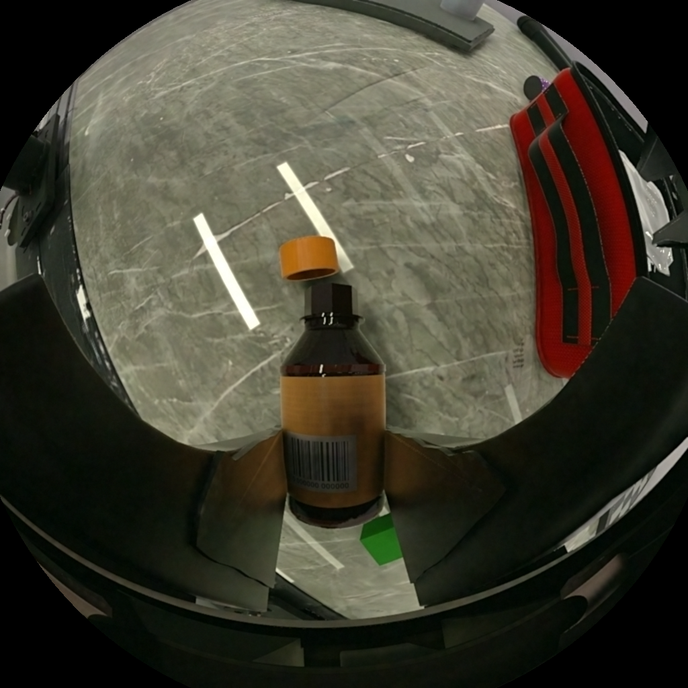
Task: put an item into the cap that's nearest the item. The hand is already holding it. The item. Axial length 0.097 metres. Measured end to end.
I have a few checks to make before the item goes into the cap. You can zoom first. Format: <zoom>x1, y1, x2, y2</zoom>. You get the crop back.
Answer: <zoom>130, 190, 420, 480</zoom>
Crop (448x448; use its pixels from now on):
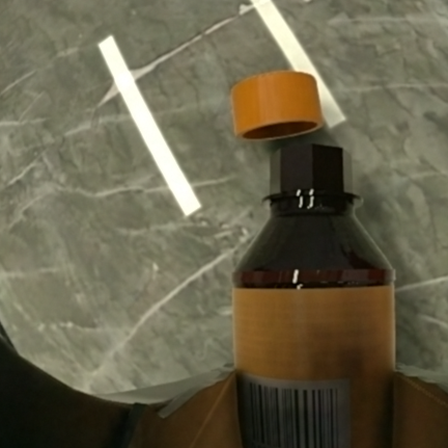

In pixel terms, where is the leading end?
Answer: (310, 155)

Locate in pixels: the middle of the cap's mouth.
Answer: (279, 130)

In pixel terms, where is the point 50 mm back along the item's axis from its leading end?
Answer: (313, 336)

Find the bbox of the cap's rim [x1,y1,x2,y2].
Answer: [242, 120, 317, 139]

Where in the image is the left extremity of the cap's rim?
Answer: (241, 137)

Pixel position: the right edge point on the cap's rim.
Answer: (318, 124)

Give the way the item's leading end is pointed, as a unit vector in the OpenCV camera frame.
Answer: [-0.02, -0.99, 0.10]

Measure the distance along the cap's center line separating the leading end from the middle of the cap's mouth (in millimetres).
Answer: 10.9 mm

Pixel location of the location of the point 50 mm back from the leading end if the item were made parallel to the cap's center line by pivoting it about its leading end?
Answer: (337, 326)

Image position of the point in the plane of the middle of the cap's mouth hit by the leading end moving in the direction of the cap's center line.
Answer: (305, 118)

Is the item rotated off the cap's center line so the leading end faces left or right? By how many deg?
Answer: right, 8 deg

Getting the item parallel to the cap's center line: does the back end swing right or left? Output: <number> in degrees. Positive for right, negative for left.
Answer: 8

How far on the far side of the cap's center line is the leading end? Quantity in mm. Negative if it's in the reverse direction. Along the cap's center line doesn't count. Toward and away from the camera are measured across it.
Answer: -12.9

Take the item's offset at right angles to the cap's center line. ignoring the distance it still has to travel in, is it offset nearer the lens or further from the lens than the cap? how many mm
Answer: nearer the lens, 12.9 mm

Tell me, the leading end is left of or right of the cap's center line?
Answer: right

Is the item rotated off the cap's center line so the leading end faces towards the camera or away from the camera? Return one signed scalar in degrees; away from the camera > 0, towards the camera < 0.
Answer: 11

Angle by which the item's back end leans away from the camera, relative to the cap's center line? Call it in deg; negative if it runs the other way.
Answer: -11
